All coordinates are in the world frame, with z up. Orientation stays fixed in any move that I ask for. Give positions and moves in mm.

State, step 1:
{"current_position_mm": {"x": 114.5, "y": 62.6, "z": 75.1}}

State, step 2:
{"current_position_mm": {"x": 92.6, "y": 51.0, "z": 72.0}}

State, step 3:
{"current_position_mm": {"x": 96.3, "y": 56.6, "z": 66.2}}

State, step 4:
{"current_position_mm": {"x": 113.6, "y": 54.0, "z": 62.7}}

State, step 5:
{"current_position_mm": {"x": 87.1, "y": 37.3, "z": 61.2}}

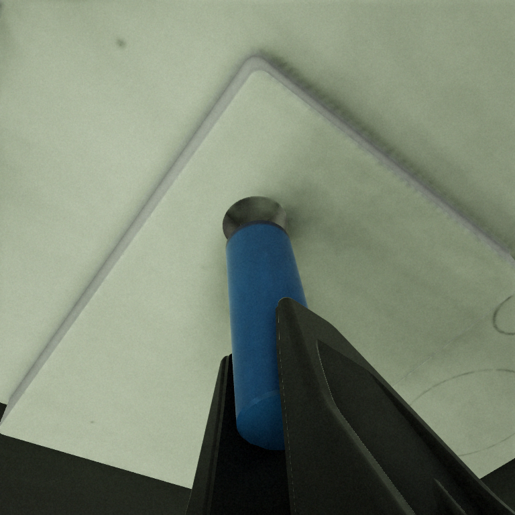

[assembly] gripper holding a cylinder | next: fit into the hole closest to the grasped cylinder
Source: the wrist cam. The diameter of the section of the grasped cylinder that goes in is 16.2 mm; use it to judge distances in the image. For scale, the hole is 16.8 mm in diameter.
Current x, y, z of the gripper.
{"x": 87.1, "y": 37.3, "z": 61.2}
